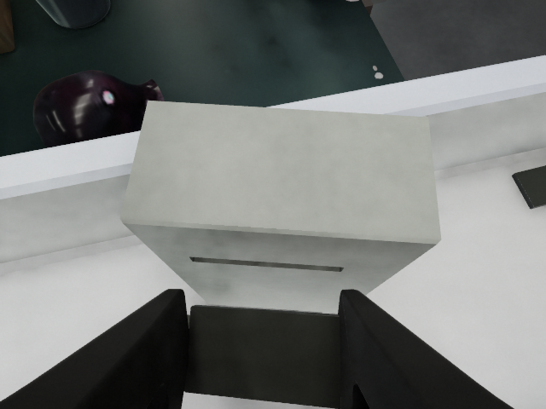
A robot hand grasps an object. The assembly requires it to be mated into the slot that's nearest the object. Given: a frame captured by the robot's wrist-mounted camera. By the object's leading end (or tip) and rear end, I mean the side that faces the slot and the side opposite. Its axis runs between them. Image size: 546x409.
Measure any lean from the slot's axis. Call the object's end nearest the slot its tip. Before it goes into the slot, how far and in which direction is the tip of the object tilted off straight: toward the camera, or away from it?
13.4° toward the camera
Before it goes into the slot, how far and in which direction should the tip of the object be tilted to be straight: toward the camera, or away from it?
13.4° away from the camera
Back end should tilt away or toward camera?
toward
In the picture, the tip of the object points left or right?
left
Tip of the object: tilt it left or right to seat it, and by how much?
Right by 1.5°
